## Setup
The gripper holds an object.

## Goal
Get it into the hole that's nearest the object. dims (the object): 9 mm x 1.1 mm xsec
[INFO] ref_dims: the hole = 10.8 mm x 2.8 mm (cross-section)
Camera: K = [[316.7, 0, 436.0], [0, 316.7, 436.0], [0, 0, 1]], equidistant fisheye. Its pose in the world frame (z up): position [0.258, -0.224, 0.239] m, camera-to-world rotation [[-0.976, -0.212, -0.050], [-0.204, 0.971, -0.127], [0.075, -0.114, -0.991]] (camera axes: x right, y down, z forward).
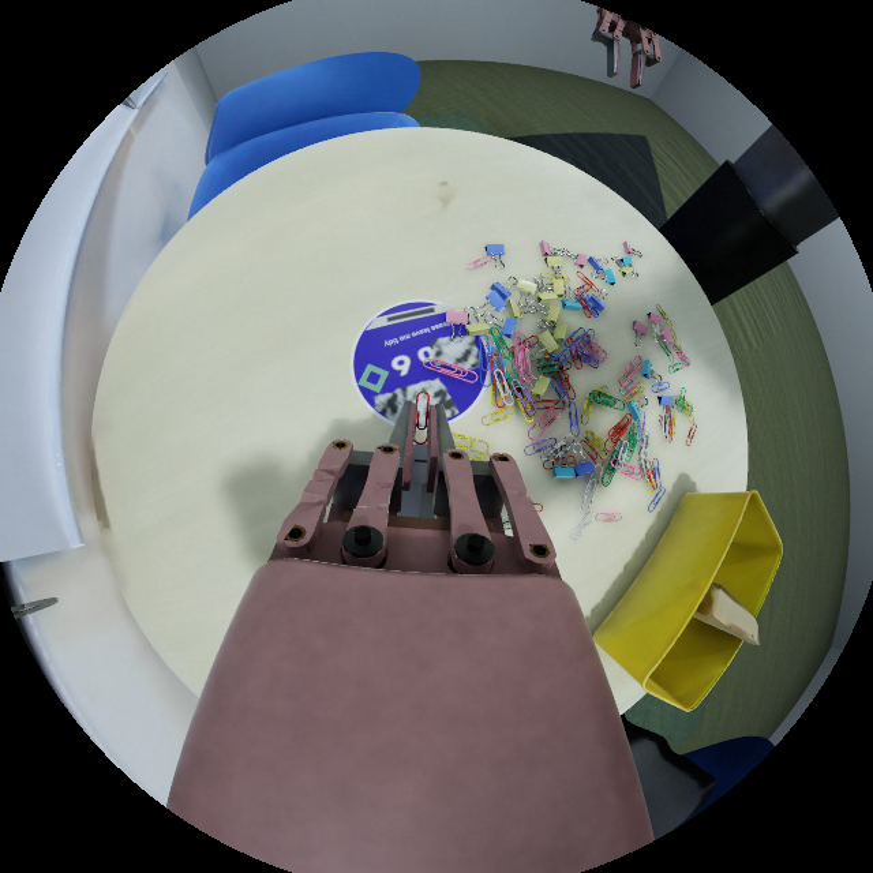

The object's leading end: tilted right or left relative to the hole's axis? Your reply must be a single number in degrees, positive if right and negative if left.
0

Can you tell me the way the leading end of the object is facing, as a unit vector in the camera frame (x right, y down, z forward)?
[-0.10, 0.89, 0.45]

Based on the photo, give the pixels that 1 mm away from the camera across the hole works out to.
0.9

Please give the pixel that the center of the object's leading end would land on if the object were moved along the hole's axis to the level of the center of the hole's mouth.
[418, 459]

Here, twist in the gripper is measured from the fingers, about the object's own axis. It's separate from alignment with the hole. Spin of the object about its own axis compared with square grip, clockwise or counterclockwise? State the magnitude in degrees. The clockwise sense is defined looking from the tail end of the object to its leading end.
Can't tell exactly from this view: probably between 7° clockwise and 35° counterclockwise. A closer look or another angle would help.

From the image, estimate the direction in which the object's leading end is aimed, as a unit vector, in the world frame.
[-0.11, 0.82, -0.56]

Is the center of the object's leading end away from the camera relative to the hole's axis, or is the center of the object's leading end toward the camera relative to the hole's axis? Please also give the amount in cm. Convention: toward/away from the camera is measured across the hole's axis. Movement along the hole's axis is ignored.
away, 0.16 cm

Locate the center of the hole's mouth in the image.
[422, 461]

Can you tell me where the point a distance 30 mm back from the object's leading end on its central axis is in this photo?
[424, 397]

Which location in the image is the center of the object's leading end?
[420, 444]

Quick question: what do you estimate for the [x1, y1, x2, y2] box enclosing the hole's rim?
[414, 459, 431, 463]

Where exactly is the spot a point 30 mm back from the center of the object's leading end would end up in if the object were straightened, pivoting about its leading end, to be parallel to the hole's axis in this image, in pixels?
[424, 397]

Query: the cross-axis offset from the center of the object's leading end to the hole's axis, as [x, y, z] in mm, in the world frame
[-2.8, 0.6, 1.4]

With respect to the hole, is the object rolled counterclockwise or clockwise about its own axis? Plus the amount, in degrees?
Can't tell exactly from this view: probably between 26° clockwise and 16° counterclockwise. I'd look again from closer, or from another side.

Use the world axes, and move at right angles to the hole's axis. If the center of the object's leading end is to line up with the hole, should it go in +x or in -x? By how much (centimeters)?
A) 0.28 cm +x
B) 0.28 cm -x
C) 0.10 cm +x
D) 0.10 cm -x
B
